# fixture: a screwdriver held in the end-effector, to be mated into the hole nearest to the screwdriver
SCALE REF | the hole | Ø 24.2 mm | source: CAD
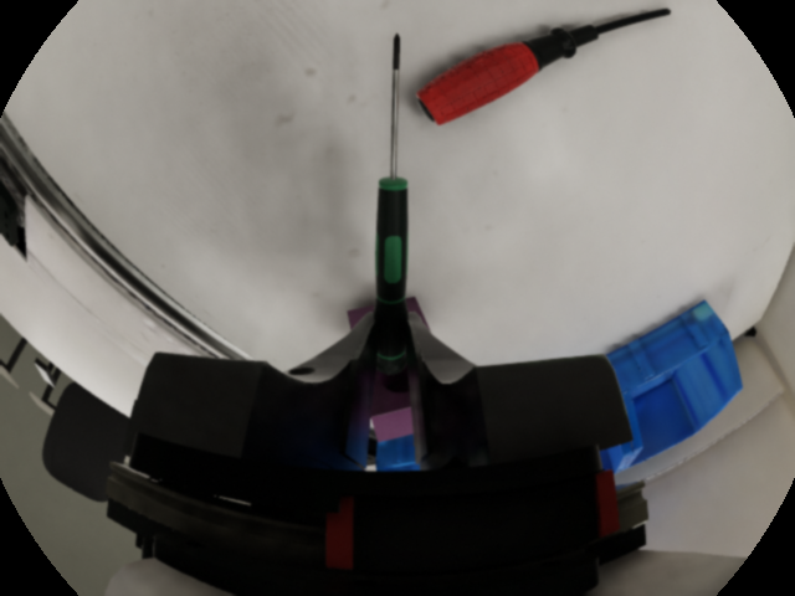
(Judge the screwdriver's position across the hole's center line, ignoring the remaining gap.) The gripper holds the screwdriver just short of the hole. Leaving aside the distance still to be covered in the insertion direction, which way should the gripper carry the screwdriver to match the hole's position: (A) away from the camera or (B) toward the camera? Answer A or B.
B

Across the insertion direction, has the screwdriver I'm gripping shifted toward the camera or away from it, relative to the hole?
It has shifted away from the camera.

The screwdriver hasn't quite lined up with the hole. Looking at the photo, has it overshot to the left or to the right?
It has overshot to the left.

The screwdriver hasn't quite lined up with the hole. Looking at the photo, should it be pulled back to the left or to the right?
It should be pulled back to the right.

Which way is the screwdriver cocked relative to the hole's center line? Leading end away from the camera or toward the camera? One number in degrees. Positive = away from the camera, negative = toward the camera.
-4

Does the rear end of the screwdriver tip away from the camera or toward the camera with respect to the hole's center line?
Away

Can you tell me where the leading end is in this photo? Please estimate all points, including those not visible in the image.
(390, 362)

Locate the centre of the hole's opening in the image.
(400, 373)

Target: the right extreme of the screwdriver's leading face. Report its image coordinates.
(406, 361)

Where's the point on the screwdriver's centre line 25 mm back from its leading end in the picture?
(390, 330)

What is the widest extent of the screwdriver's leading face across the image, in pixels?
34

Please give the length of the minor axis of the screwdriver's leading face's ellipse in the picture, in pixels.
26

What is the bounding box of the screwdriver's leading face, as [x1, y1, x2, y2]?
[373, 349, 406, 375]

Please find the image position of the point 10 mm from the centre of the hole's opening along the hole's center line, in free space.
(399, 364)

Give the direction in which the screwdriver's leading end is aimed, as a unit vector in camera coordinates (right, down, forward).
[-0.03, 0.76, 0.65]

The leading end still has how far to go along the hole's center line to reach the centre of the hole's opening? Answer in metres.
0.010 m

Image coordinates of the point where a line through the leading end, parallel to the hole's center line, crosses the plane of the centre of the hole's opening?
(390, 371)

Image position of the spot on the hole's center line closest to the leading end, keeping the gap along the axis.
(399, 364)

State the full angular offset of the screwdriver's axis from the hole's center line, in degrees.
5
